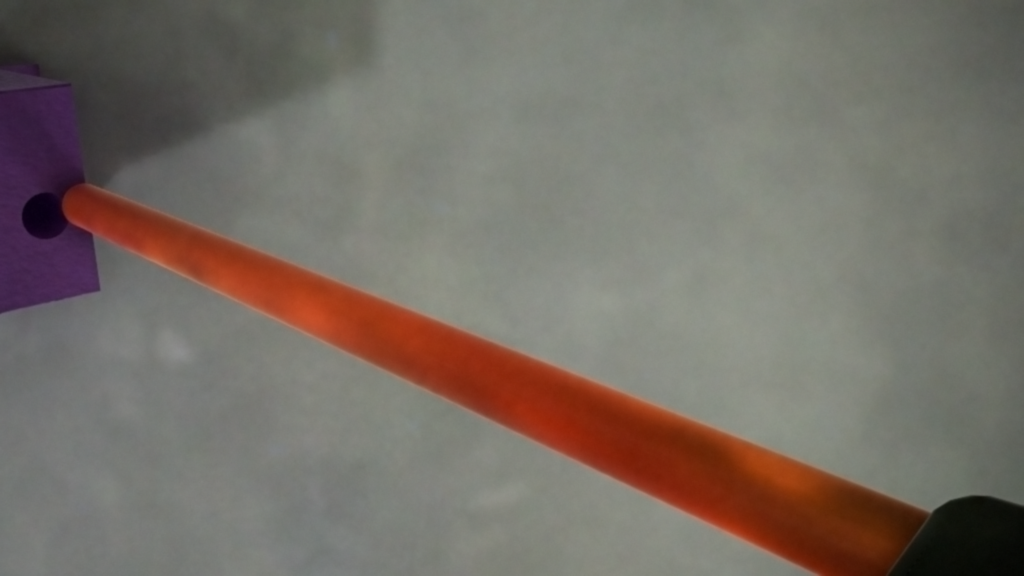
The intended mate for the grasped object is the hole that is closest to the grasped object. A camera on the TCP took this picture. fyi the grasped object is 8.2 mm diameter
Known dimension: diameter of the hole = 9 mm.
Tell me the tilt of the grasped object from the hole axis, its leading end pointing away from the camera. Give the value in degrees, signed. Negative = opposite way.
1

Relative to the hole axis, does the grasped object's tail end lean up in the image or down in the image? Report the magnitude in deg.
Down, 1 degree

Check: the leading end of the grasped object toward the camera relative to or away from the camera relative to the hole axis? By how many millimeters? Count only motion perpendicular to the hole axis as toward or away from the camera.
Away, 4 mm

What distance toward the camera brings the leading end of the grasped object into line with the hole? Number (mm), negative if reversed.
4
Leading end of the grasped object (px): (83, 204)
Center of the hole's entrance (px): (46, 215)
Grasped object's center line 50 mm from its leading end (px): (196, 253)
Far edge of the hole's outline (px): (67, 224)
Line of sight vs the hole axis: 22 degrees
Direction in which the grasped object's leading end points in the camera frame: [-0.63, -0.21, 0.75]
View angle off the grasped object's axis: 22 degrees
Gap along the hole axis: 3 mm
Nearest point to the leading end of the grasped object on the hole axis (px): (52, 218)
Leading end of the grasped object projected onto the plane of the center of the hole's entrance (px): (76, 202)
